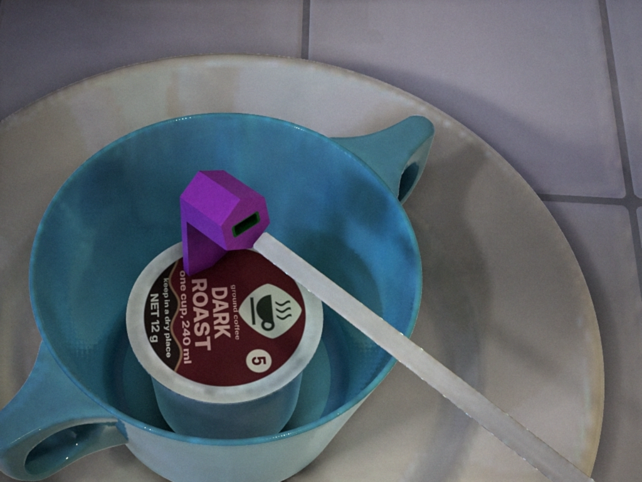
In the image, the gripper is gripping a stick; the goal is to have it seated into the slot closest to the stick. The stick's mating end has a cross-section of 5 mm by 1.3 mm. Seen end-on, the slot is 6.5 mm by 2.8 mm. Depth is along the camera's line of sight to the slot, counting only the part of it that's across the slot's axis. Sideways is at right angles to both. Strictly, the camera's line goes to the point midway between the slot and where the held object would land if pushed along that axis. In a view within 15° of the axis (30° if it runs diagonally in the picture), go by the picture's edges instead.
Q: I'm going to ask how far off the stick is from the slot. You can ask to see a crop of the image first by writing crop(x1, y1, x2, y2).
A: crop(200, 190, 330, 320)
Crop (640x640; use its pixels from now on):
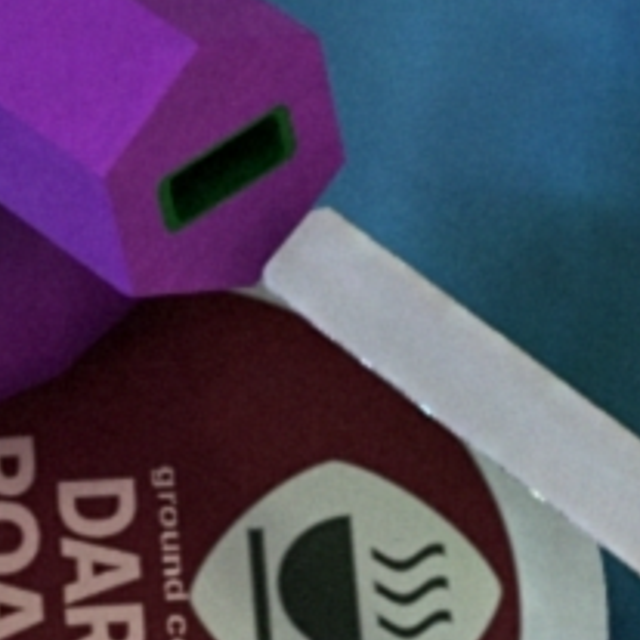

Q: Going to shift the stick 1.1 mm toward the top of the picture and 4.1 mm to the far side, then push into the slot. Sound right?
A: No. That move goes the wrong way. Swing the stick's tail end 2.1° toward the top of the picture, pivoting on its leading end. Turn it 26.9° clockwise, as seen from its tail end. Shift the stick 1.1 mm toward the top of the picture and 4.1 mm to the near side. Then guide it straight in.
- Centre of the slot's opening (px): (227, 168)
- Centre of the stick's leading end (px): (294, 244)
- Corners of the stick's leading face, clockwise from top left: (320, 199), (333, 210), (268, 290), (255, 278)
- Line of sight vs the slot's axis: 47.4°
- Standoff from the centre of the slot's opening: 2.6 mm
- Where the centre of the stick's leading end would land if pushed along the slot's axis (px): (261, 221)
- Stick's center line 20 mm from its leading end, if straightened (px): (564, 434)
